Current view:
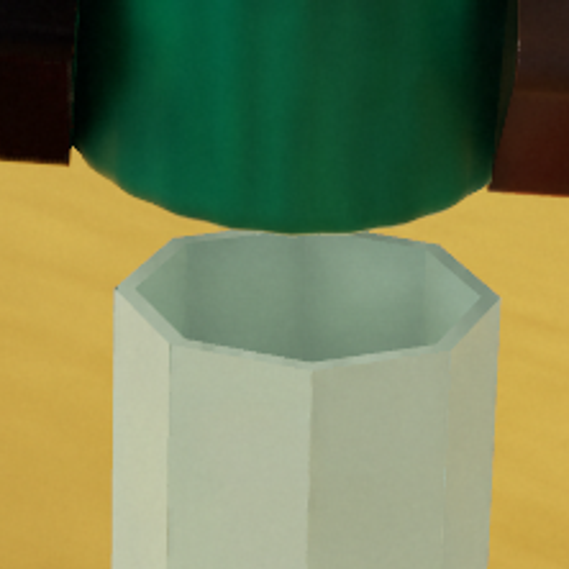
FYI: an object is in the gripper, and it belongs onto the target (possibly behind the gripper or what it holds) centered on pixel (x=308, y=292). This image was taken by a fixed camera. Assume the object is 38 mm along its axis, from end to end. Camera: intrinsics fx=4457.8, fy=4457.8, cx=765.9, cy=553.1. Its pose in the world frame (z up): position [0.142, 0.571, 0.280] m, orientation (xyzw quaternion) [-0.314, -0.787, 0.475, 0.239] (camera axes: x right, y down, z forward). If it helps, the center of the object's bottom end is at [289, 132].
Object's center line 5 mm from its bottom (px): [292, 74]

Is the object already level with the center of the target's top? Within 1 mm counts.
No
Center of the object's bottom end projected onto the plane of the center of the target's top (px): [285, 264]
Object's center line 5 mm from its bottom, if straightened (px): [291, 70]

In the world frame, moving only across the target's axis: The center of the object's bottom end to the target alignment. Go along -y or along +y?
+y

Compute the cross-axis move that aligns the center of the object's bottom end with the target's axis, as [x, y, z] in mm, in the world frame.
[2.2, 5.2, 0.0]

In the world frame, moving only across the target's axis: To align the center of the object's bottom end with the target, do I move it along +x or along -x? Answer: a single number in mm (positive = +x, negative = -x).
2.2

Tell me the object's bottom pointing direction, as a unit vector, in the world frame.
[-0.08, -0.11, -0.99]

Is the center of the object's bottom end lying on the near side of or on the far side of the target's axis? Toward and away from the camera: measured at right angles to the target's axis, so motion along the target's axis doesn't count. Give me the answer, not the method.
Far side

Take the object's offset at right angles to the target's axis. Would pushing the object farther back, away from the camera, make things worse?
Yes

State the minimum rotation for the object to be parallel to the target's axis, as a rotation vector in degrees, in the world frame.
[6, -4, 0]

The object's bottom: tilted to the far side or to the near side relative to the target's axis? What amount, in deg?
Far side, 8 degrees

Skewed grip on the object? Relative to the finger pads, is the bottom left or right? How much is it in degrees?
Right, 2 degrees
